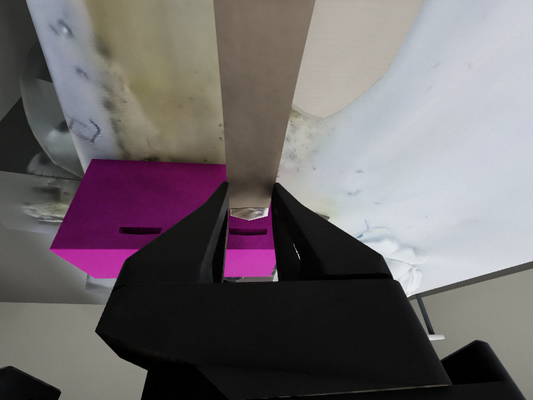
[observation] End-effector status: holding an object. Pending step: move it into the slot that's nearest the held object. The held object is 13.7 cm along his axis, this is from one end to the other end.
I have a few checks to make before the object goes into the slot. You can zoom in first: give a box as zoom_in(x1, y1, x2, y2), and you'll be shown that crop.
zoom_in(140, 80, 310, 250)
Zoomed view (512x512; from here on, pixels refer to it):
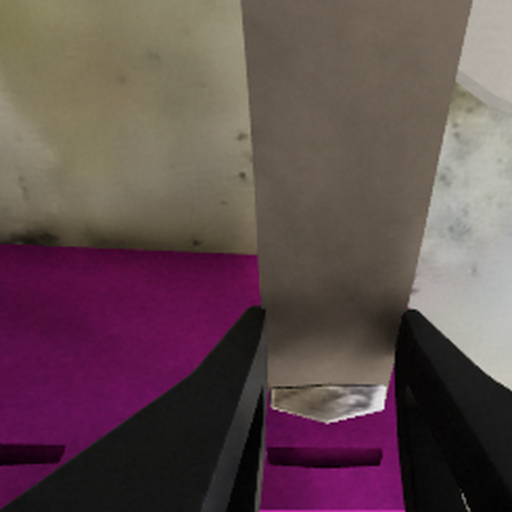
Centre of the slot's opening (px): (324,458)
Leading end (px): (326,419)
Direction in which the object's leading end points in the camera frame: [-0.09, 0.51, 0.86]
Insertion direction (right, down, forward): [-0.11, 0.55, 0.83]
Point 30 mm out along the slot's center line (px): (332,392)
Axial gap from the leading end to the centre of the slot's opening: 14.0 mm
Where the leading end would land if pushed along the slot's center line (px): (323,447)
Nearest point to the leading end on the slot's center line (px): (328,429)

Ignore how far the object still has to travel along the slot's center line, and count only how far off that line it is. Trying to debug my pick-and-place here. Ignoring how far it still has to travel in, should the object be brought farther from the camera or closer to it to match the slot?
Closer

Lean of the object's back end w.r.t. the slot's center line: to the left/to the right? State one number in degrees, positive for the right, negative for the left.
-1

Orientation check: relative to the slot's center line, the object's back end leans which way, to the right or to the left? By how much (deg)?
Left, 1°

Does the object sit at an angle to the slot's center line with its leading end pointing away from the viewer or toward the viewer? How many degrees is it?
Away, 3°

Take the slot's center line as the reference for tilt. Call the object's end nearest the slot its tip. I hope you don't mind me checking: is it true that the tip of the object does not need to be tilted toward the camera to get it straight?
No
